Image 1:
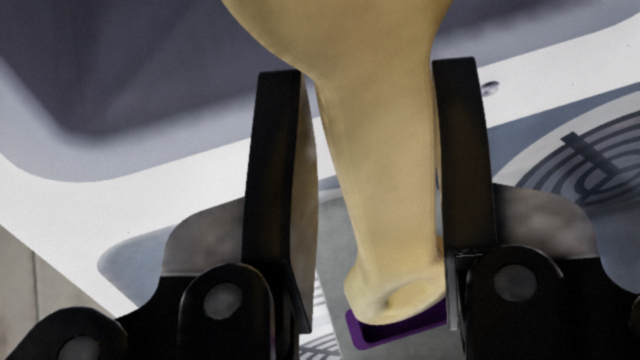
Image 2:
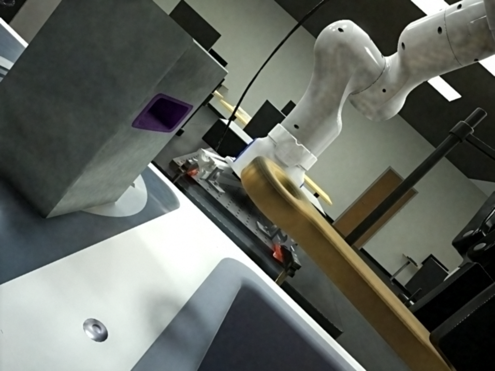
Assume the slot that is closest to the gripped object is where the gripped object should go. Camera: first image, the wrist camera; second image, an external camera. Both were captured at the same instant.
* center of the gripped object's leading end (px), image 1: (405, 303)
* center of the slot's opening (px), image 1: (407, 312)
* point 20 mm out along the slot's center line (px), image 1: (405, 290)
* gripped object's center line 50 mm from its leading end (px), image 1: (391, 207)
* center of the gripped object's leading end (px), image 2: (249, 162)
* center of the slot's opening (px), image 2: (165, 115)
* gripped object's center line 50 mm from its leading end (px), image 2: (346, 273)
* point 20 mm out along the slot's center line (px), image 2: (206, 154)
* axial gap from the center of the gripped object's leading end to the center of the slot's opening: 32.7 mm
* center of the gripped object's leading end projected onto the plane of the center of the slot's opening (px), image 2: (182, 98)
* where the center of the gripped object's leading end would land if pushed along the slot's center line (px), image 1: (409, 338)
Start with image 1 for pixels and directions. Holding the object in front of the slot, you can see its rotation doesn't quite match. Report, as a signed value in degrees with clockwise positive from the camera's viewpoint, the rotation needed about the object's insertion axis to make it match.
+6 degrees
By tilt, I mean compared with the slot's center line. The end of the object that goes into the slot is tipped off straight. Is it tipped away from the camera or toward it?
toward
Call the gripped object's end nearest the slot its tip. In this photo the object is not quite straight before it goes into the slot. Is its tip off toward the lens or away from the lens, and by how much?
Toward the lens, 5°
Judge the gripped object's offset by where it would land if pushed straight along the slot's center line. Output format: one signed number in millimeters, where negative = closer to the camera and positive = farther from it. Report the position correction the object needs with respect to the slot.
8.4
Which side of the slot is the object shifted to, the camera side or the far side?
The camera side, 8.4 mm.
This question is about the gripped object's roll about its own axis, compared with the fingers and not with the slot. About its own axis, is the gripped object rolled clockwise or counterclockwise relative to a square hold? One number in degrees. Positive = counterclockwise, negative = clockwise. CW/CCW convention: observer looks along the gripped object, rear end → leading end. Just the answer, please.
21
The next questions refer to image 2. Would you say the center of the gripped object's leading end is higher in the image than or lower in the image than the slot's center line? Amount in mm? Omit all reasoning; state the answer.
higher, 8.3 mm
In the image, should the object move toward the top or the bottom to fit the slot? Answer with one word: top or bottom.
bottom
